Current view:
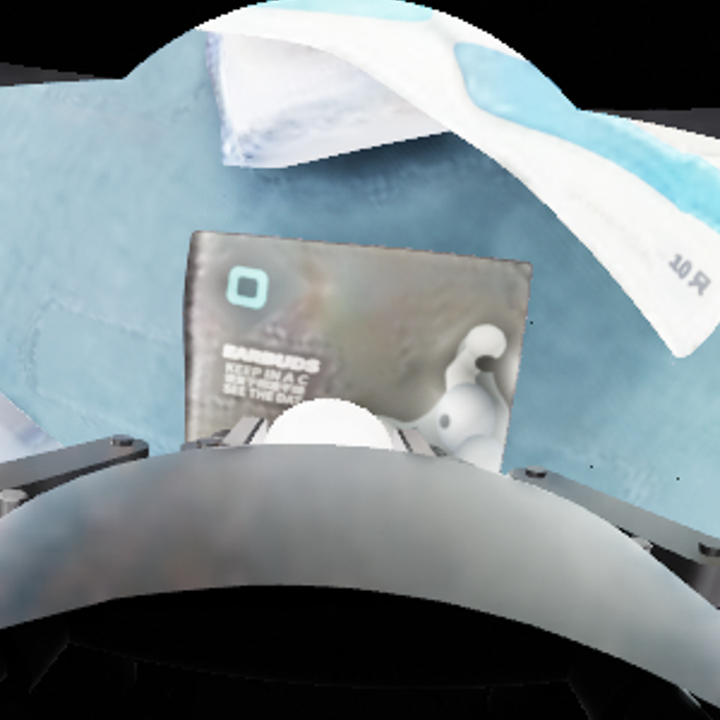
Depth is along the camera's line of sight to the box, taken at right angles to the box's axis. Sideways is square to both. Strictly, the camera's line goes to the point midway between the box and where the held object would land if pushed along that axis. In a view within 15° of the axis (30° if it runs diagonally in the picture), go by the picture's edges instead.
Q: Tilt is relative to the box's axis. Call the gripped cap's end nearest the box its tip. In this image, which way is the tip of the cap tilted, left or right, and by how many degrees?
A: Left, 13 degrees

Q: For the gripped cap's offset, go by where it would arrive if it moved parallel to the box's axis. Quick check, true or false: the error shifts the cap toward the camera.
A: False

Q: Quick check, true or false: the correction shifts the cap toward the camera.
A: True

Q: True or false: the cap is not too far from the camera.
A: False
